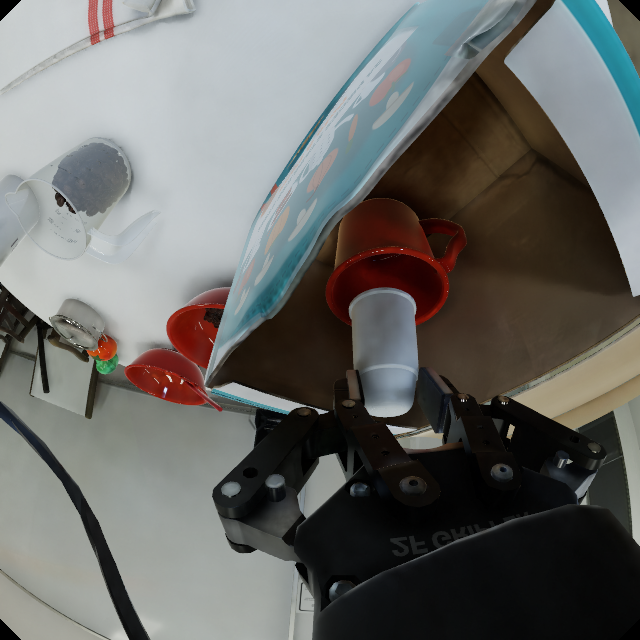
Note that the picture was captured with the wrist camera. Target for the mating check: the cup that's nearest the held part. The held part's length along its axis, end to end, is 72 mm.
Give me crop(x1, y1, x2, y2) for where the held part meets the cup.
crop(160, 160, 480, 480)
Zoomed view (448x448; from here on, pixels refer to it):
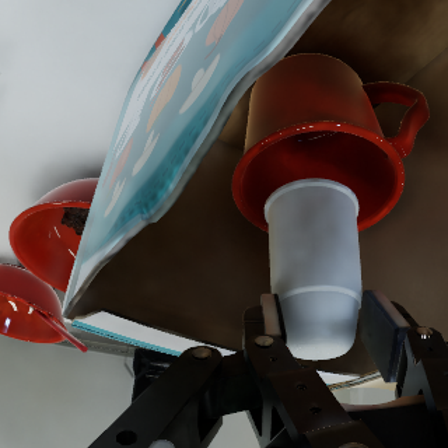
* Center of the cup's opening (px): (319,192)
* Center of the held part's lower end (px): (311,207)
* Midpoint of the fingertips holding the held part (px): (318,312)
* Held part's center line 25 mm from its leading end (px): (314,251)
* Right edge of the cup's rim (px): (397,185)
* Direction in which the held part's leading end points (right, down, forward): [0.07, -0.82, 0.58]
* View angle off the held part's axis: 53°
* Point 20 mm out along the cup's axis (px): (322,223)
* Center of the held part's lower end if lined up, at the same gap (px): (321,214)
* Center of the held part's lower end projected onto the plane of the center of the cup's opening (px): (309,185)
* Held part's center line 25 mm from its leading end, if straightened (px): (314,251)
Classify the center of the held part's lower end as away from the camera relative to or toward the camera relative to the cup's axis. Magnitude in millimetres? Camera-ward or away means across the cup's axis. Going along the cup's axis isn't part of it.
6.0 mm toward
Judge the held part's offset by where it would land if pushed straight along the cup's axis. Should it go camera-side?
No.
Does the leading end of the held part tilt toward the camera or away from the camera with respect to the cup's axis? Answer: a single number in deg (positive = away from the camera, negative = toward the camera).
-1
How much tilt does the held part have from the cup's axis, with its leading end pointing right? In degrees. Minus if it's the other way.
1
